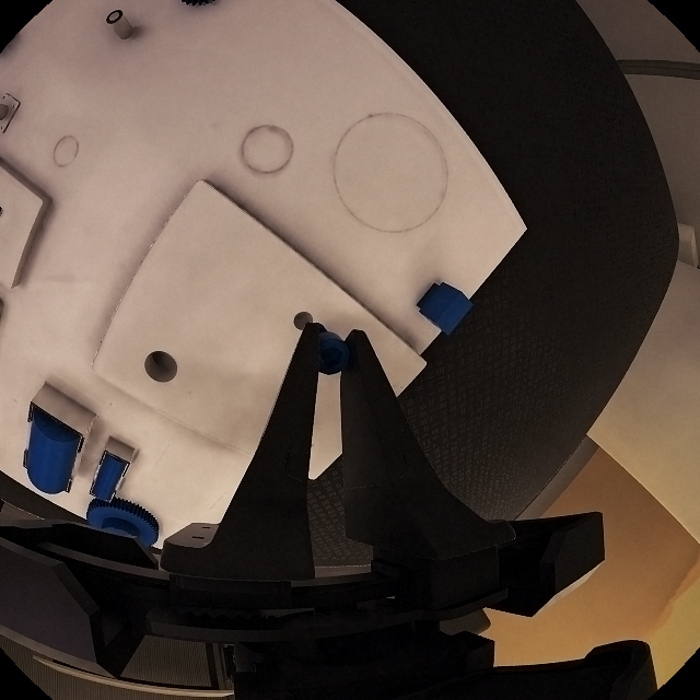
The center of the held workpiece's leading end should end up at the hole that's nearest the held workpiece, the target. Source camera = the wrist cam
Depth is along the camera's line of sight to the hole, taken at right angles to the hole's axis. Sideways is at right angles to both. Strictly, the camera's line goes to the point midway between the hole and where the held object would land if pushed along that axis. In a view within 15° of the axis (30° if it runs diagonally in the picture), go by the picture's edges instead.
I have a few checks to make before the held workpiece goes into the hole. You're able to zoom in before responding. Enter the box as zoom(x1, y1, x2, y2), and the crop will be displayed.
zoom(240, 280, 350, 390)
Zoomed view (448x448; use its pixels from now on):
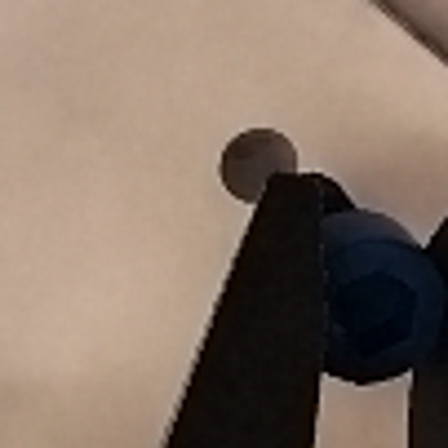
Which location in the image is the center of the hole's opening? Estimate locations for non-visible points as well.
(259, 166)
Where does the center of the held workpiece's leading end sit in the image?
(306, 210)
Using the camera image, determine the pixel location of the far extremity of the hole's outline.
(275, 198)
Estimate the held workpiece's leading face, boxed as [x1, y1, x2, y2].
[266, 170, 346, 249]
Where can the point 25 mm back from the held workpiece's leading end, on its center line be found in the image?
(365, 301)
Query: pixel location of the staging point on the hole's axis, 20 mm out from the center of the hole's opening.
(292, 238)
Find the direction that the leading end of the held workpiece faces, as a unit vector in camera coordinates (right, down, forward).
[-0.29, -0.35, 0.89]
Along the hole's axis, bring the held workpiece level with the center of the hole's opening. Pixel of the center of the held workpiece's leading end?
(272, 143)
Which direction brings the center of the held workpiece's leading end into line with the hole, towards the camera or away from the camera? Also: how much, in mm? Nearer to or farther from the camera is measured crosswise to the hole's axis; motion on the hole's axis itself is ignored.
Away, 2 mm
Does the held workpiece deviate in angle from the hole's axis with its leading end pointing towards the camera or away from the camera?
Away
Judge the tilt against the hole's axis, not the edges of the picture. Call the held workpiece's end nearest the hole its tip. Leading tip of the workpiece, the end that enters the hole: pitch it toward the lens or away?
Toward the lens
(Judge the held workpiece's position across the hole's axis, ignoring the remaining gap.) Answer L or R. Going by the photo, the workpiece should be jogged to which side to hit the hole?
L
